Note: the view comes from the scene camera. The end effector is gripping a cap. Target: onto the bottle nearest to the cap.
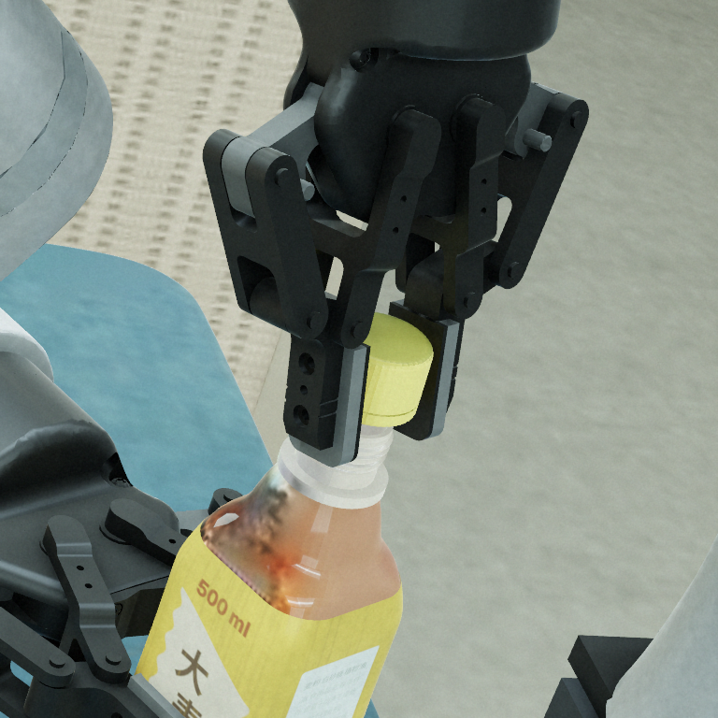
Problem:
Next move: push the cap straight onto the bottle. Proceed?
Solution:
No. Tilt the cap's top 2.5° to the right, pivoting on its lower end. Shift the cap 1.5 mm to the left and 1.3 mm further from the camera. Then push it straight on.
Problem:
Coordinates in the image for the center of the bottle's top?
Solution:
(353, 413)
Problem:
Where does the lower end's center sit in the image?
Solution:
(364, 398)
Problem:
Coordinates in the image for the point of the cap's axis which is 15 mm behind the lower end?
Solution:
(378, 355)
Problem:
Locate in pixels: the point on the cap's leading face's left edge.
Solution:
(314, 381)
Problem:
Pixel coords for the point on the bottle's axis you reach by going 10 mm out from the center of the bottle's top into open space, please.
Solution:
(363, 385)
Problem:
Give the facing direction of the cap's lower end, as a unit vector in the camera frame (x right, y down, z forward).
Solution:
[-0.26, 0.83, 0.49]
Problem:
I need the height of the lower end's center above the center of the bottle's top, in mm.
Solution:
6.8
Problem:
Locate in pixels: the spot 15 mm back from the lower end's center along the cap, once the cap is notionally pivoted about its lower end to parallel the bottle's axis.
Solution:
(380, 356)
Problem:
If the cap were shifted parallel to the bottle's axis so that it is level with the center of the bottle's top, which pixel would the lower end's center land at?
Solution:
(357, 417)
